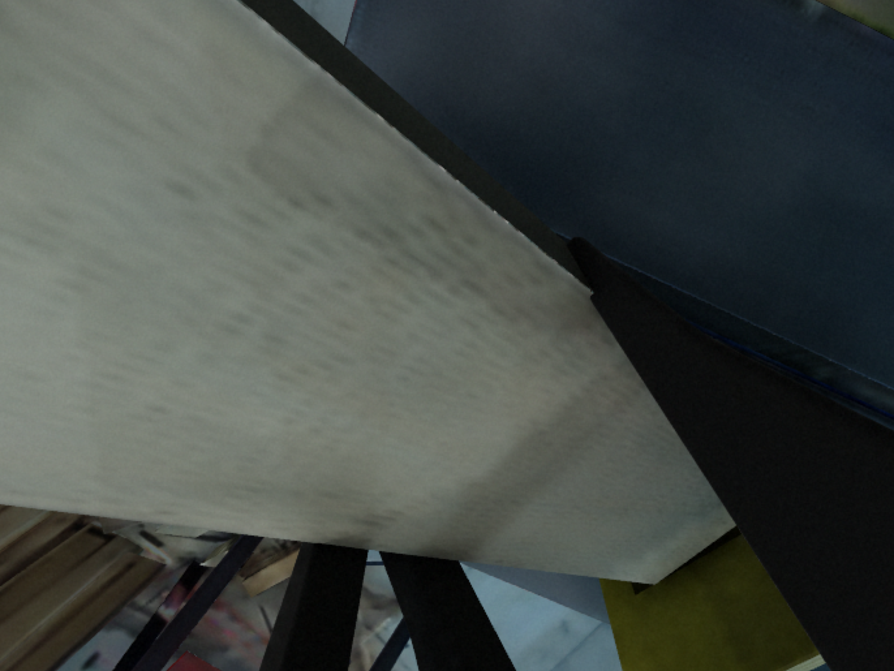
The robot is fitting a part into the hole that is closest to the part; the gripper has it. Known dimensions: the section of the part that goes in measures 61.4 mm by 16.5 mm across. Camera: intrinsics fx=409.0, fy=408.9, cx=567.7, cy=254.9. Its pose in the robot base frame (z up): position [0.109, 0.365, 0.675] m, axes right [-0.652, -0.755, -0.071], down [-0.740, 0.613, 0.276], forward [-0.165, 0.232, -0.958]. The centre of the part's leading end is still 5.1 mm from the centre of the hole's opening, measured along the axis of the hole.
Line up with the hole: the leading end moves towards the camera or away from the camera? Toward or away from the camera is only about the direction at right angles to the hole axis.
Away
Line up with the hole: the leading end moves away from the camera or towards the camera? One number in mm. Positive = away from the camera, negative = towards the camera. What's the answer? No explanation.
+6
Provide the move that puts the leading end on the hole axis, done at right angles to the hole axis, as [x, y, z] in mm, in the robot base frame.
[-0.1, 9.2, 0.2]
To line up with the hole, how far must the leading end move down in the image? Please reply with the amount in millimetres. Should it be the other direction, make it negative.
+7
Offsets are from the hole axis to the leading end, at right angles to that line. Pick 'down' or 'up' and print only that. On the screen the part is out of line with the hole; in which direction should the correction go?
down
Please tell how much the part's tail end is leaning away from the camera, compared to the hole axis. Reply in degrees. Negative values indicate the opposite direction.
-0.5
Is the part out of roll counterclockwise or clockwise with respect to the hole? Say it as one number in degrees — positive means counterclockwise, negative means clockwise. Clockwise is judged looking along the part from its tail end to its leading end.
+4.7
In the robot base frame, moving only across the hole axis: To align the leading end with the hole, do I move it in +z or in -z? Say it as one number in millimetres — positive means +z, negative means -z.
0
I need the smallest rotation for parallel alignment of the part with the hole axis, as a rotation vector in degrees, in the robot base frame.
[0, 1, 0]
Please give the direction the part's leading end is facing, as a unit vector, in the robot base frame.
[-0.89, 0.00, -0.46]
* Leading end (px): [714, 503]
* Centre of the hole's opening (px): [698, 519]
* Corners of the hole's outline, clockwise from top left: [616, 535], [761, 444], [798, 501], [635, 595]
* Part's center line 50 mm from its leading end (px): [634, 468]
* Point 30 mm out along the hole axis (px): [654, 502]
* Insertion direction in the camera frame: [0.62, 0.54, 0.57]
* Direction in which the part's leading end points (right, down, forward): [0.62, 0.53, 0.58]
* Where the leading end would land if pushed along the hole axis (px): [721, 506]
